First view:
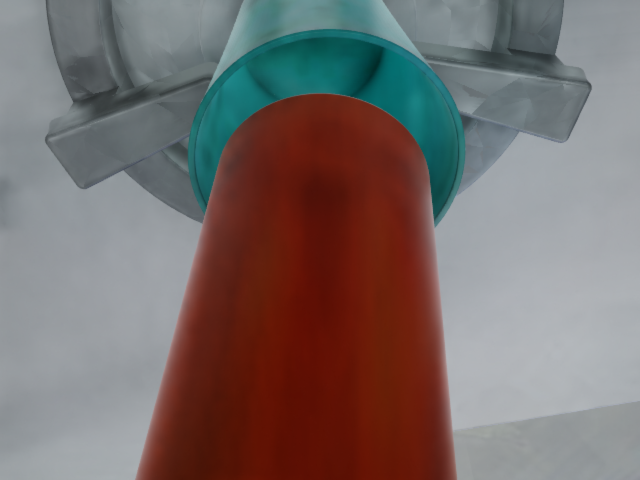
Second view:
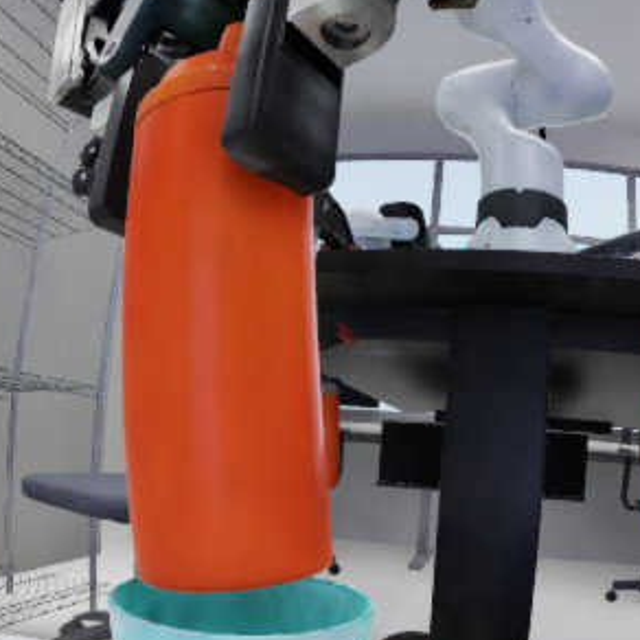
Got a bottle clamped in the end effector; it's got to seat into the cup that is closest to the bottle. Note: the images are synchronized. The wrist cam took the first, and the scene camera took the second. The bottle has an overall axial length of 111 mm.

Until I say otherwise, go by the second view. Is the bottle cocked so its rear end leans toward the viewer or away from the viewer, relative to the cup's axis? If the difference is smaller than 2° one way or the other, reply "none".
none
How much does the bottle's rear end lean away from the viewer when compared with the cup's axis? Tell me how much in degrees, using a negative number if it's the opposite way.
0.0
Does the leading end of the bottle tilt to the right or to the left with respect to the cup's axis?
right
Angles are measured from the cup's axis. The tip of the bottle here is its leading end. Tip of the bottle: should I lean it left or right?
Left.
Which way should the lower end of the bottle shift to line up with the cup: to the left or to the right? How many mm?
1 mm right
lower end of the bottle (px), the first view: (323, 184)
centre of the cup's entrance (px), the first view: (327, 167)
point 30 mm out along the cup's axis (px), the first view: (338, 271)
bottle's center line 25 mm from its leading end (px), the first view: (314, 284)
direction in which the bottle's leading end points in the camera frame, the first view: [0.05, -0.63, 0.77]
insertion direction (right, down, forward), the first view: [-0.04, -0.57, 0.82]
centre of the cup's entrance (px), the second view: (241, 596)
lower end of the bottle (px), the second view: (235, 570)
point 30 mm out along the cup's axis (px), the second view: (248, 429)
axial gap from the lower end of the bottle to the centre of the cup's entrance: 5 mm
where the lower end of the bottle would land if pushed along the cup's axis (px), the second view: (234, 596)
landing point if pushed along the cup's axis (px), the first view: (321, 170)
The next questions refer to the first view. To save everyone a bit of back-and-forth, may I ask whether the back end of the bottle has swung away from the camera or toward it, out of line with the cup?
Away
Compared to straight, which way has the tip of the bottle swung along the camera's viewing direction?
Toward the camera
